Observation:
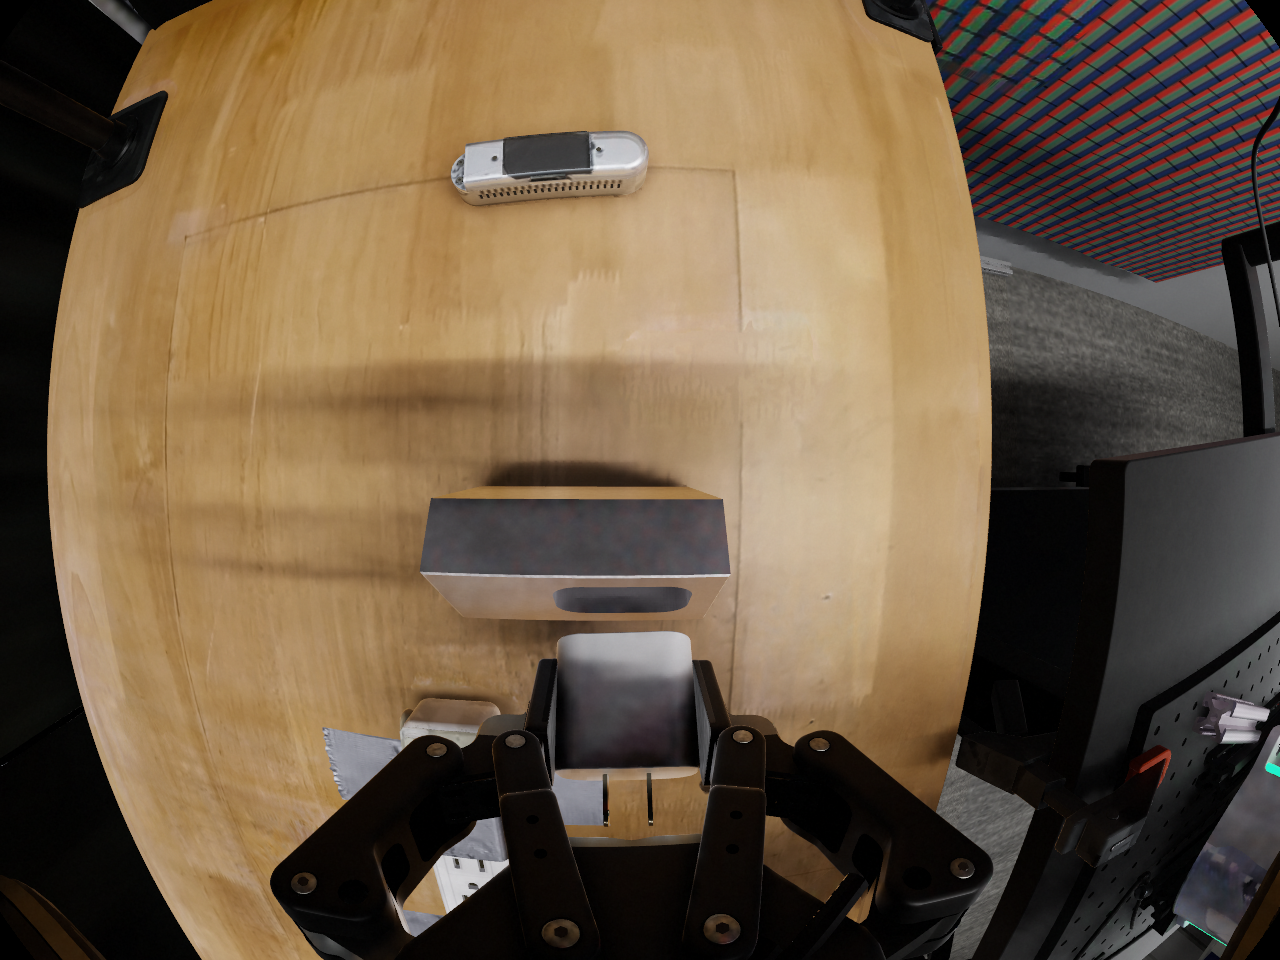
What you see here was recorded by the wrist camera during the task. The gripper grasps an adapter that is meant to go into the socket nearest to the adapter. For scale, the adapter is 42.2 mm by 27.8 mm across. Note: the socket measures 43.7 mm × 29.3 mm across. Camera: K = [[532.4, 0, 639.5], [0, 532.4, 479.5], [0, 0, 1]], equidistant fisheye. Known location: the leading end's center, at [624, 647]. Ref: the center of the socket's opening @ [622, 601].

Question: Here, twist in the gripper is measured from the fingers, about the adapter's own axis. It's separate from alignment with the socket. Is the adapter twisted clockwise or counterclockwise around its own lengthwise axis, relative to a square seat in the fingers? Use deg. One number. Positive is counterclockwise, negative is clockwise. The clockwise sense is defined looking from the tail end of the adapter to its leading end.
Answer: 4

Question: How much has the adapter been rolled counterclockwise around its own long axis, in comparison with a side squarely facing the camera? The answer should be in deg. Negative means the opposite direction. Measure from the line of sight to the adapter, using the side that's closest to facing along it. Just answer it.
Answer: 2

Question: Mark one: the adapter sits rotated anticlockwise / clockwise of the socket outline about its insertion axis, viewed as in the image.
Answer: anticlockwise

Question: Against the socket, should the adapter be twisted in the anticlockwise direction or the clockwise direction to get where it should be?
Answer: clockwise

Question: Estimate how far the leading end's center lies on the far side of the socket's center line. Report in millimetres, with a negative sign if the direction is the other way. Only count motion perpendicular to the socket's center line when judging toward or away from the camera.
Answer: 6

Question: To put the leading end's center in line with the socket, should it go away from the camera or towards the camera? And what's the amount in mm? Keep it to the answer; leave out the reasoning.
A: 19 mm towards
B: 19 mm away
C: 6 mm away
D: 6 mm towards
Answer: D

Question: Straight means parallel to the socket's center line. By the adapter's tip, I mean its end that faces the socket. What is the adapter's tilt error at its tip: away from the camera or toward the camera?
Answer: The tip is off by 10° away from the camera.

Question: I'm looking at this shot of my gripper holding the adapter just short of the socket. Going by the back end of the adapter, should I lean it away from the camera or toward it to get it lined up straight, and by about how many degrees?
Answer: Away from the camera, 10°

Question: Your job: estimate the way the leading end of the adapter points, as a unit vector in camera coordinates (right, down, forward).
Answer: [-0.03, -0.77, 0.63]

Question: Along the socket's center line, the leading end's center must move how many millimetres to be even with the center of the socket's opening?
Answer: 14 mm

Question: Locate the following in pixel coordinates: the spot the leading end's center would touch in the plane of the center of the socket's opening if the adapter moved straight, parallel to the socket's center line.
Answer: [623, 606]

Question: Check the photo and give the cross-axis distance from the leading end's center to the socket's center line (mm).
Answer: 6 mm
